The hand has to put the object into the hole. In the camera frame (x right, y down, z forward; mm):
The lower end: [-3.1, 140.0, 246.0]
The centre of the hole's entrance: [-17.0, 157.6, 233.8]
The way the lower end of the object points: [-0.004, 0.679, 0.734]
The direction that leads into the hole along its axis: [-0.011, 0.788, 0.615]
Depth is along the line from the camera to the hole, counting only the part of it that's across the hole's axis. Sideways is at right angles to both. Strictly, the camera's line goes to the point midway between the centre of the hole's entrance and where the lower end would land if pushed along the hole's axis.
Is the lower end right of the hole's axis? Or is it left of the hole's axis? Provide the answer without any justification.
right
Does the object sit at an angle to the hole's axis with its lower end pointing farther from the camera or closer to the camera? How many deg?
farther, 9 degrees
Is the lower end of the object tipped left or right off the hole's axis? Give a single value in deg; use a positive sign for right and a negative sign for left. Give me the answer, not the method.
1
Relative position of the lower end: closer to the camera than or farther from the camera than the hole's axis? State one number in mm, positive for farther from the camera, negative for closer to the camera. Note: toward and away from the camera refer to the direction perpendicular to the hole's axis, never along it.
19.4
